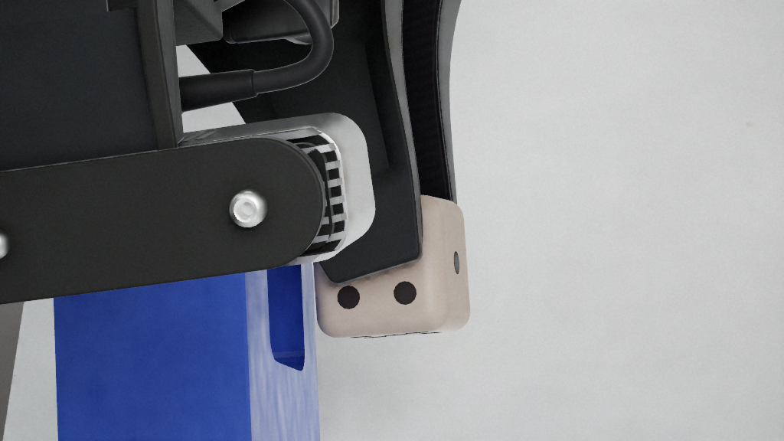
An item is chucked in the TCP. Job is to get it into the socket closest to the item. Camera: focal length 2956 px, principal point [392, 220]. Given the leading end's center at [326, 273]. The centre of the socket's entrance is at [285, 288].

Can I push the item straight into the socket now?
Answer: No. Tilt the item's back end 3 degrees farther from the camera, pivoting on its leading end. Turn it 5 degrees clockwise, as seen from its back end. Move the item 2.8 mm down in the image. Then slide it straight in.

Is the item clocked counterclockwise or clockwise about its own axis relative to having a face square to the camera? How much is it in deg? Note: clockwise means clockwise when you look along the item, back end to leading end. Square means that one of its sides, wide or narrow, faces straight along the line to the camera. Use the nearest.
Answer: 3 degrees clockwise

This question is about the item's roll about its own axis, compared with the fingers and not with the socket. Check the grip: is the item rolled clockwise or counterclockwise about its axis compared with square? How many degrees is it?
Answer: 2 degrees counterclockwise
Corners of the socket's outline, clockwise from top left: [263, 200], [299, 222], [305, 373], [270, 359]
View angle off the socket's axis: 77 degrees
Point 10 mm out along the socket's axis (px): [328, 285]
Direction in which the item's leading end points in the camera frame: [-0.97, 0.08, 0.24]
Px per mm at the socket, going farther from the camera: 1.0
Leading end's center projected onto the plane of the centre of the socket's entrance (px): [283, 276]
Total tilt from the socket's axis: 3 degrees
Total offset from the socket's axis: 3.1 mm
